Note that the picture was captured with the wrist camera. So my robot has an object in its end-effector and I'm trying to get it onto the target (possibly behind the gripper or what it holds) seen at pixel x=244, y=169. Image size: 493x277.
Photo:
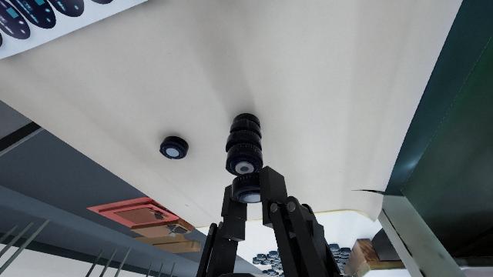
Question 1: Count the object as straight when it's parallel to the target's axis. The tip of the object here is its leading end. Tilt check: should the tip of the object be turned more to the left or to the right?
right
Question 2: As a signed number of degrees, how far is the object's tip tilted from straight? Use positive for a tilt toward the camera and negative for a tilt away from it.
+8°
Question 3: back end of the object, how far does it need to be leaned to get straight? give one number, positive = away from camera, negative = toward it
-8°
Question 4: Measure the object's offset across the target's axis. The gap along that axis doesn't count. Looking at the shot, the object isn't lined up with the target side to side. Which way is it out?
Right
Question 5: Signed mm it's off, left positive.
-5.4 mm
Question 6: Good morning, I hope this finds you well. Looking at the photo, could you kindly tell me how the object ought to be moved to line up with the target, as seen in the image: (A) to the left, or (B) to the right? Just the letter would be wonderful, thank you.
A
